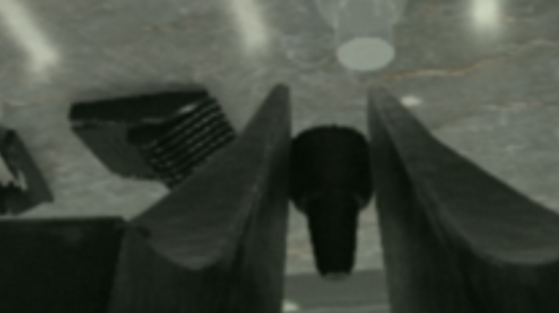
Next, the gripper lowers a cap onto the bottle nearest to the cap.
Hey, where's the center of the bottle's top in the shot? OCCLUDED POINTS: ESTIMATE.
(365, 54)
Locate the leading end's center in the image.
(328, 145)
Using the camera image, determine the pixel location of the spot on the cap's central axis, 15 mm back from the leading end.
(332, 219)
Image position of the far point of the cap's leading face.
(330, 164)
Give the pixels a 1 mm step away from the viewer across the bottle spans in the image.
2.9
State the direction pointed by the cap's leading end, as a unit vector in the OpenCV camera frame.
[-0.03, -0.77, 0.64]
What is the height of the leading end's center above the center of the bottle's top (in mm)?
18.9
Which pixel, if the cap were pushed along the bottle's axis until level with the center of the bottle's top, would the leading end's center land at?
(327, 64)
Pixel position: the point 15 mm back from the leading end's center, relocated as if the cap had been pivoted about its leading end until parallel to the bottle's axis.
(330, 219)
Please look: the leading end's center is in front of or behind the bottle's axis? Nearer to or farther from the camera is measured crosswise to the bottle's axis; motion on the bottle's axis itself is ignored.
behind
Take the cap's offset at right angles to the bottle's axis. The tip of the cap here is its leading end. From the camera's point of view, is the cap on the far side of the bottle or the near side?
The far side
